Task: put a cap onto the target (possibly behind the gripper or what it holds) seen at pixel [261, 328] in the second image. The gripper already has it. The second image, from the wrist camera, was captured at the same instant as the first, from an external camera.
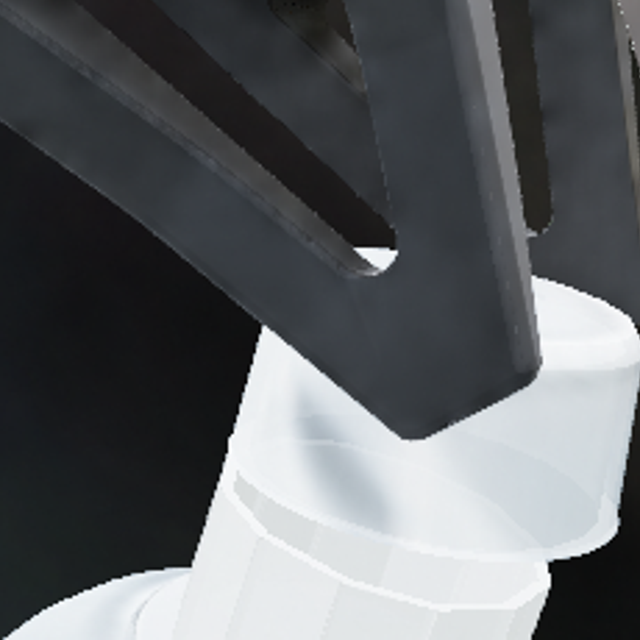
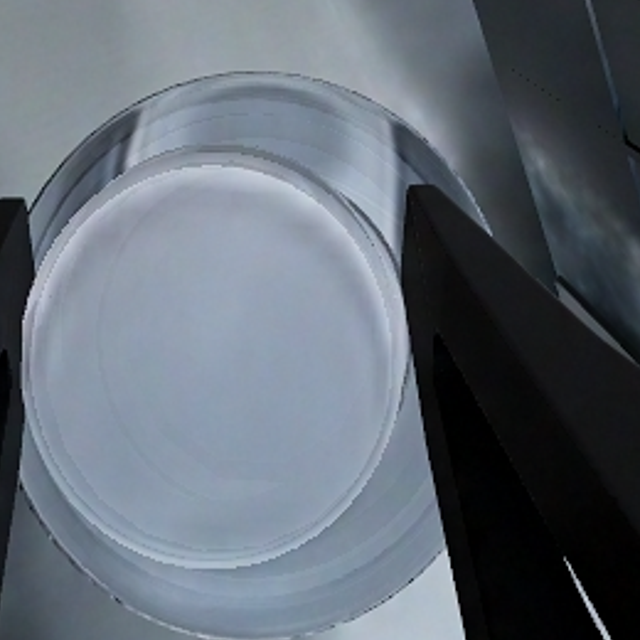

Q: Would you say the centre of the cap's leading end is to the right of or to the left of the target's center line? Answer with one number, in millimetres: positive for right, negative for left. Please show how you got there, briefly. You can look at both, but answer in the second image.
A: Leading end at (217, 322), target at (261, 328)
Gap along the axis ≈ 3.7 mm
Pushed straight on, it lands at (217, 322)
Its miss has a component of 44.3 px left
Scale that way ≈ 8.03 px/mm
Offset = 44.3 / 8.03 = 5.5 mm
Answer: -5.5
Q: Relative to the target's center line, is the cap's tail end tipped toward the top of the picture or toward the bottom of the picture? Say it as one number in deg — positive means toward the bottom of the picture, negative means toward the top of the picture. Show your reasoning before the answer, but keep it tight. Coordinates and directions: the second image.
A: Leading end at (217, 322)
20 mm back along its center line: (222, 350)
If it were straight, that would be at (219, 322)
The difference has a component of 28.8 px toward the bottom of the picture
At about 10.79 px/mm, that's 28.8 / 10.79 = 2.7 mm
Its tail end leans asin(2.7 / 20) = 8° that way, so its leading end points toward the top of the picture
Answer: +8
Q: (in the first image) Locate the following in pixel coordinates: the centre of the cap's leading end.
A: (424, 475)
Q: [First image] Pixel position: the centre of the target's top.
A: (387, 516)
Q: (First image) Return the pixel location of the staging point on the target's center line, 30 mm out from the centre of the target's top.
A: (479, 251)
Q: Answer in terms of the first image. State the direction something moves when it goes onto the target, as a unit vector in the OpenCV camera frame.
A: [-0.31, 0.93, 0.21]
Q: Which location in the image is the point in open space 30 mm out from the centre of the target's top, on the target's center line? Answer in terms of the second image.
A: (277, 329)
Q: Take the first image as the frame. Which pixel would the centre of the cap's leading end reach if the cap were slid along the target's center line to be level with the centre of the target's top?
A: (414, 506)
